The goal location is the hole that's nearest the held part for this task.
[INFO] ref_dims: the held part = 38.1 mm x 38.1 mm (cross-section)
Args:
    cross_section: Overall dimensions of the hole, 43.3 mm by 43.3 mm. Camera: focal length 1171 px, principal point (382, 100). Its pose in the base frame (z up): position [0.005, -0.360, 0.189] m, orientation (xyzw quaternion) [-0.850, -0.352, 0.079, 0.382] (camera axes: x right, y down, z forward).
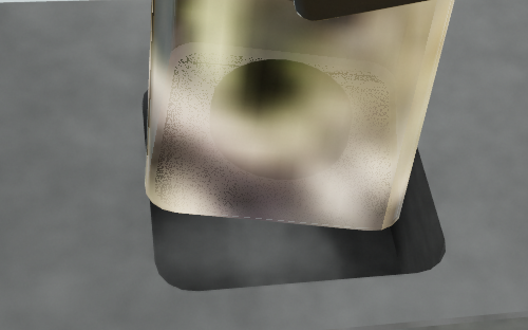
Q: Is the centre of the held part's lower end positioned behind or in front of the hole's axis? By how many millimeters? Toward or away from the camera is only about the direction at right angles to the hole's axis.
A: behind, 4.9 mm
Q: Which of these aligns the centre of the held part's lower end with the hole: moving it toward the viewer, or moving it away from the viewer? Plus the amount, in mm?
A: toward, 4.9 mm
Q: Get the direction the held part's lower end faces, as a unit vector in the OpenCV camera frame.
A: [-0.16, 0.73, 0.67]
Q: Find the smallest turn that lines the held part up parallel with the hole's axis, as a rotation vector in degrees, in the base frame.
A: [2, 0, 0]
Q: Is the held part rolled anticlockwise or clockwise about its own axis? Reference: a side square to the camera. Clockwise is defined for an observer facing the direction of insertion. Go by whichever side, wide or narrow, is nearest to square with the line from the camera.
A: anticlockwise
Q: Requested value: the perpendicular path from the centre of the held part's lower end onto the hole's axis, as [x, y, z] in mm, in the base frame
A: [4.8, -2.3, 0.0]
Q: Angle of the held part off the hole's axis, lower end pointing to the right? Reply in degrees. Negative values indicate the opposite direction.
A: -1
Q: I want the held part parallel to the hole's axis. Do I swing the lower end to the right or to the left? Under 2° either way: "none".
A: none
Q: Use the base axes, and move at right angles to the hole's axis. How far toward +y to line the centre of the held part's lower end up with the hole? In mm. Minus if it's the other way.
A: -2.3
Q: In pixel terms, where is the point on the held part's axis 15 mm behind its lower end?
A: (288, 63)
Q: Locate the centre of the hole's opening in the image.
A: (288, 169)
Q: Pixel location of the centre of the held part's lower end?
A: (278, 134)
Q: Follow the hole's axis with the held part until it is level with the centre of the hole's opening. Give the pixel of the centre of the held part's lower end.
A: (277, 145)
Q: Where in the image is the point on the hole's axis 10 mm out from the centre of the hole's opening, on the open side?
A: (293, 125)
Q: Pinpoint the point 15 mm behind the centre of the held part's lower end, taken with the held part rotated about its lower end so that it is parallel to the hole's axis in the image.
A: (286, 65)
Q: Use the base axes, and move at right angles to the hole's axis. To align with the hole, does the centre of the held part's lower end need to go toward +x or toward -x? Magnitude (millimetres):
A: +x, 4.8 mm
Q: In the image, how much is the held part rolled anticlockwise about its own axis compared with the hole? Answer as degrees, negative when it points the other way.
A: -11
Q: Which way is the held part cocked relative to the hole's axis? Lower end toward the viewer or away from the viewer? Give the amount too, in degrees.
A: toward, 2°
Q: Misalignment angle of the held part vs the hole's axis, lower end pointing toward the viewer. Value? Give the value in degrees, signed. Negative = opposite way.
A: 2
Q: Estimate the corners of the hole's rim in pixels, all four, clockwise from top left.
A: (139, 79), (394, 68), (453, 270), (157, 294)
